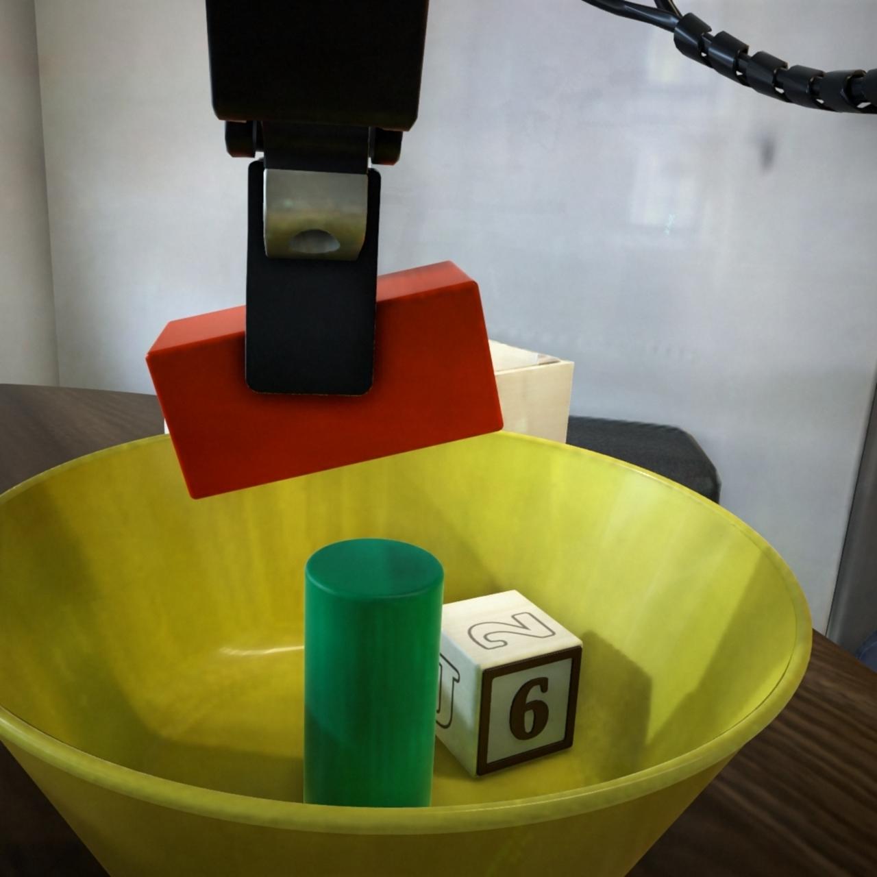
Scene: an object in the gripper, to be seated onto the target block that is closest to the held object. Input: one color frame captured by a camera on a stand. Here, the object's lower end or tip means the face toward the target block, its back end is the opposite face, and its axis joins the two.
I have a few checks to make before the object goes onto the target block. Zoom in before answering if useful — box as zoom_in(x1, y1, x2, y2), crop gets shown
zoom_in(120, 250, 560, 690)
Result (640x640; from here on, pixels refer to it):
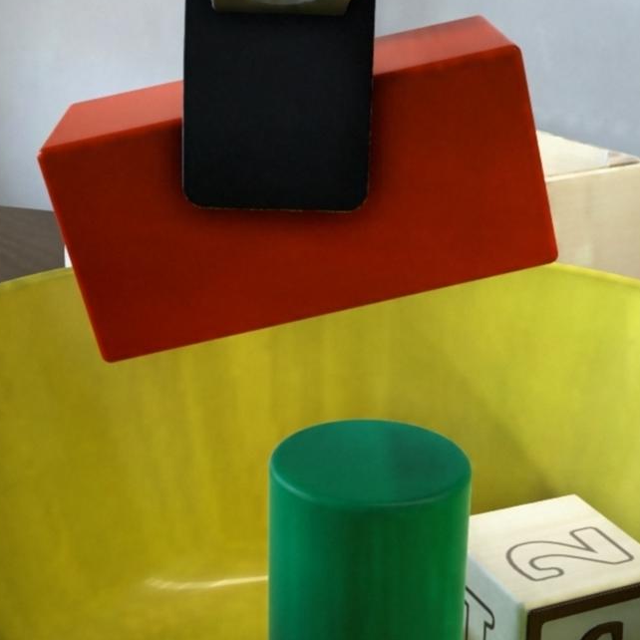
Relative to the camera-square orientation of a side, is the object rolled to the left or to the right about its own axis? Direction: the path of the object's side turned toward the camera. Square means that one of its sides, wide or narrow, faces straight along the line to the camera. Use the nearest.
left
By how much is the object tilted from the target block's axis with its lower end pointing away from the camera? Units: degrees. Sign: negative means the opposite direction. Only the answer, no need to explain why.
2
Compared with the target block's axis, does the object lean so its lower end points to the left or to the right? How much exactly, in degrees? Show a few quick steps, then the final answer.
Lower end at (330, 282)
10 mm back along its center line: (314, 214)
If it were straight, that would be at (333, 212)
The difference has a component of 18.7 px to the left
At about 7.42 px/mm, that's 18.7 / 7.42 = 2.5 mm
Its back end leans asin(2.5 / 10) = 14° that way, so its lower end points to the right
=> 14° right
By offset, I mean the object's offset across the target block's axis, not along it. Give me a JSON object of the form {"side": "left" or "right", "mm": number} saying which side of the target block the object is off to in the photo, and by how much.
{"side": "left", "mm": 6.7}
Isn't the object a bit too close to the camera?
No
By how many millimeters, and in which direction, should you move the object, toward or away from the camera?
4.3 mm toward the camera
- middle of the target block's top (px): (371, 457)
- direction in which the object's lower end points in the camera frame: [0.19, 0.92, 0.34]
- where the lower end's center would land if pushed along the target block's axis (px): (325, 443)
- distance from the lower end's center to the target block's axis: 7.9 mm
